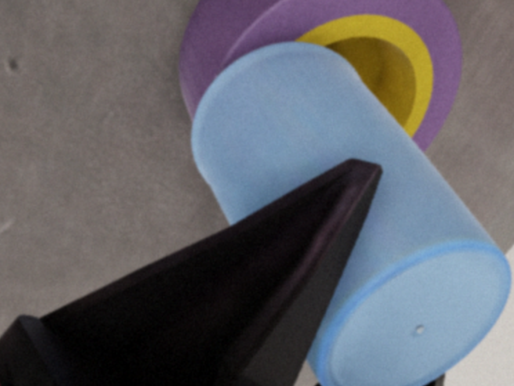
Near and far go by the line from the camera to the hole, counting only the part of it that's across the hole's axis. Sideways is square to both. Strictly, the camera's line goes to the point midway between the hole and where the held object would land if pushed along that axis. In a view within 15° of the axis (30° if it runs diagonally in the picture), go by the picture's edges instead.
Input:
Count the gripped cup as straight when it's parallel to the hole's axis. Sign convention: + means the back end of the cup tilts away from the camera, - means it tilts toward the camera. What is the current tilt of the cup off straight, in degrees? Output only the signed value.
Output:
-7

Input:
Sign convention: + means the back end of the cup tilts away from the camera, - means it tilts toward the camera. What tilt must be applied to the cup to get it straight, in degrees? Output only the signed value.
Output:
+7

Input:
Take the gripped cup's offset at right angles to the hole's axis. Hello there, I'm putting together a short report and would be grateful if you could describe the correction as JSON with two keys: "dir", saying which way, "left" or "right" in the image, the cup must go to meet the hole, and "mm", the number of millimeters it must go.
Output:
{"dir": "right", "mm": 26.6}

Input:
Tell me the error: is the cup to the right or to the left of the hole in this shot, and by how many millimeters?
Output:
To the left, 26.6 millimeters

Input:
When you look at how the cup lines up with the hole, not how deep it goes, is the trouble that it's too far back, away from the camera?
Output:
No

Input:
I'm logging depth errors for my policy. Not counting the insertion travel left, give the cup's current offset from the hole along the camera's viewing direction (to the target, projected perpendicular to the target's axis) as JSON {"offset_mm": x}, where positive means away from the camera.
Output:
{"offset_mm": -21.5}

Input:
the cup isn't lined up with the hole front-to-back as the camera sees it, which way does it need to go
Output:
back, away from the camera
